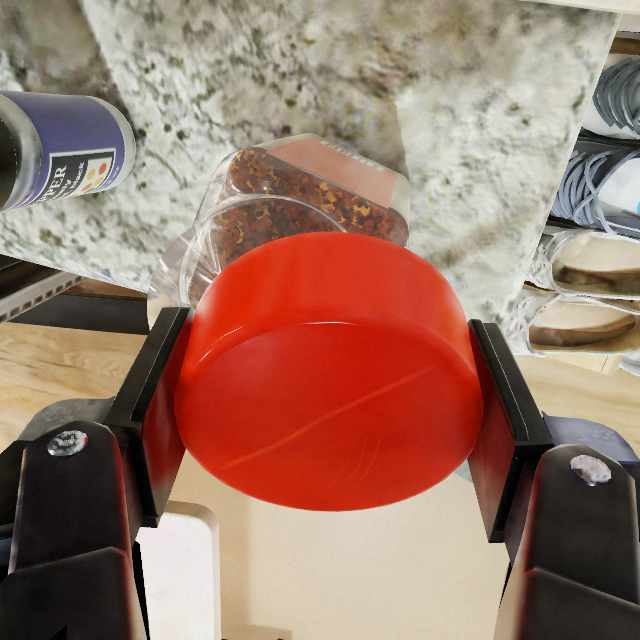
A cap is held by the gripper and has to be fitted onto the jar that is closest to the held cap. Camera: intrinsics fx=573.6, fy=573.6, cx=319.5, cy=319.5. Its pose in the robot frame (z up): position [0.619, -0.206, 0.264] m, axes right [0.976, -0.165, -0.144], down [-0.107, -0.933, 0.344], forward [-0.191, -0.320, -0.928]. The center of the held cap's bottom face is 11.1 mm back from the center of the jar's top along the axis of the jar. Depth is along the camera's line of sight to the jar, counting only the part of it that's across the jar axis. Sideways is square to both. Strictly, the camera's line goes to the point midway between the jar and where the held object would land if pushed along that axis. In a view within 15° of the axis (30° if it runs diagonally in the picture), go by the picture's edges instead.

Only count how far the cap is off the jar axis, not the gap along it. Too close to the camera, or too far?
Too close.
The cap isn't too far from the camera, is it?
No, it isn't.
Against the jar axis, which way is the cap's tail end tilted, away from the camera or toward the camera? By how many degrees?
Away, 16 deg
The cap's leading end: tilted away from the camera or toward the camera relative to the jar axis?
Toward
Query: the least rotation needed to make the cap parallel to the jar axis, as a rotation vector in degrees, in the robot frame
[-21, -3, 0]
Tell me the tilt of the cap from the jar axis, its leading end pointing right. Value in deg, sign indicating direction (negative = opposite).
-15
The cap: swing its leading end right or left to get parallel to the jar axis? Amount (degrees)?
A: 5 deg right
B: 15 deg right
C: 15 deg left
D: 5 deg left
B
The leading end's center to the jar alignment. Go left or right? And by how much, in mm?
Left, 17.4 mm
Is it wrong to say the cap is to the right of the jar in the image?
No
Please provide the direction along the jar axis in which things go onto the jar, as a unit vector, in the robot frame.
[0.00, 0.00, -1.00]
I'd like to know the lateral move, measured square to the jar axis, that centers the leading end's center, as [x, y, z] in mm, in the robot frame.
[-19.3, 3.1, 0.0]
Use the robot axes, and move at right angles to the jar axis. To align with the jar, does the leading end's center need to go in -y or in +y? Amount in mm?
+y, 3.1 mm
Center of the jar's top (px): (251, 324)
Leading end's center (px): (329, 347)
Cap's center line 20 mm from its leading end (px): (328, 423)
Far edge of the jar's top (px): (209, 407)
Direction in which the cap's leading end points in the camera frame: [0.02, -0.66, 0.76]
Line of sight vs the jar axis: 26 deg
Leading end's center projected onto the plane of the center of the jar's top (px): (335, 328)
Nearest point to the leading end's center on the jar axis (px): (237, 342)
